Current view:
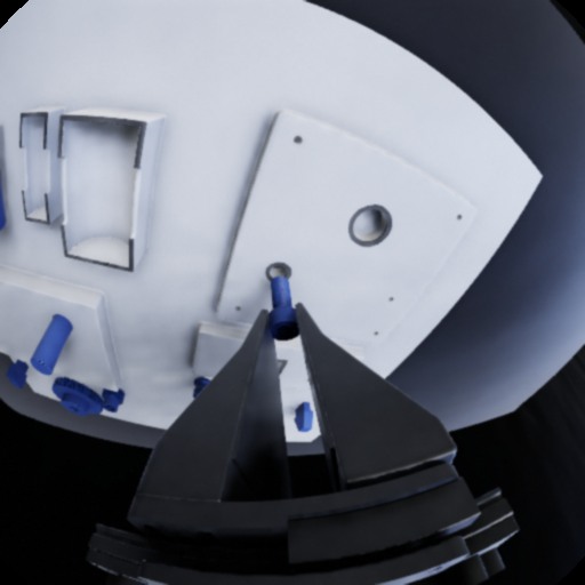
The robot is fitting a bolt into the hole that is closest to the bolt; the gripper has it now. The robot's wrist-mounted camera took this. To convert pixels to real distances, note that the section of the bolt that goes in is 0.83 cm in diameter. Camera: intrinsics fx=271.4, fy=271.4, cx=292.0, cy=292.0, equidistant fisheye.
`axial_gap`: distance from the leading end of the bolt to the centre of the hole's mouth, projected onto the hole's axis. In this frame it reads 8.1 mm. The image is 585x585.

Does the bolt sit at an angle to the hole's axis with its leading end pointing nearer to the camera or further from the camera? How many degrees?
3.7° nearer
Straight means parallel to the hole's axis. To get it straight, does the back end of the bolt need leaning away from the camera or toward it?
Toward the camera
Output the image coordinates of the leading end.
(279, 282)
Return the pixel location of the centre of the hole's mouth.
(278, 272)
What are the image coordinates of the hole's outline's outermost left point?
(269, 273)
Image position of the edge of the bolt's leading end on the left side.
(270, 283)
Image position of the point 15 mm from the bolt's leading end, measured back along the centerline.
(282, 306)
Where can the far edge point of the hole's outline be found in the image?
(279, 280)
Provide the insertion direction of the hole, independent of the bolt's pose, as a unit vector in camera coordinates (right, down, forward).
[-0.10, -0.65, 0.75]
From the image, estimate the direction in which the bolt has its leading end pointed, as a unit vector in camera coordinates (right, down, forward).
[-0.11, -0.70, 0.71]
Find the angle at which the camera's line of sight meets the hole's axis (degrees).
36.9
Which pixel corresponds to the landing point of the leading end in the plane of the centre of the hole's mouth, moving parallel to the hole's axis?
(278, 272)
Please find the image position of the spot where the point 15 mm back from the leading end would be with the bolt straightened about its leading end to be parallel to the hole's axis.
(282, 305)
